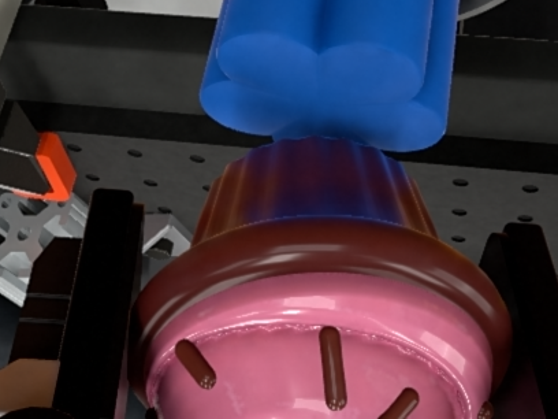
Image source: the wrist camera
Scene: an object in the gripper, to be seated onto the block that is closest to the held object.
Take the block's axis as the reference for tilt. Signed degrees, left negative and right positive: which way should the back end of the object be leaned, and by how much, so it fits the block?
-8.7°
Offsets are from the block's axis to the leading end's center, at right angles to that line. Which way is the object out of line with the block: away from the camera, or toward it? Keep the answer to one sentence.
It is out of line away from the camera.
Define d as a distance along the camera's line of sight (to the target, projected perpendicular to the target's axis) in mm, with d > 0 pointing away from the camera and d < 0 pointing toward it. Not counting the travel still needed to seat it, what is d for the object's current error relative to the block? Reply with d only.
11.7
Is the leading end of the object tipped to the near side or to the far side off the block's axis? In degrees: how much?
16.8° to the far side
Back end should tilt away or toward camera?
away
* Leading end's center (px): [313, 208]
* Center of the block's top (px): [320, 107]
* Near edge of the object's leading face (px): [321, 130]
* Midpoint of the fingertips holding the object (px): [312, 244]
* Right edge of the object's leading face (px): [420, 214]
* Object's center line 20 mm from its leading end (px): [316, 318]
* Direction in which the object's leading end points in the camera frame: [-0.03, -0.68, 0.74]
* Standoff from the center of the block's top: 11.0 mm
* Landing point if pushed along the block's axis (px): [323, 145]
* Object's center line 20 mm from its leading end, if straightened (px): [291, 334]
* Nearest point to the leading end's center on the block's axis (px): [308, 172]
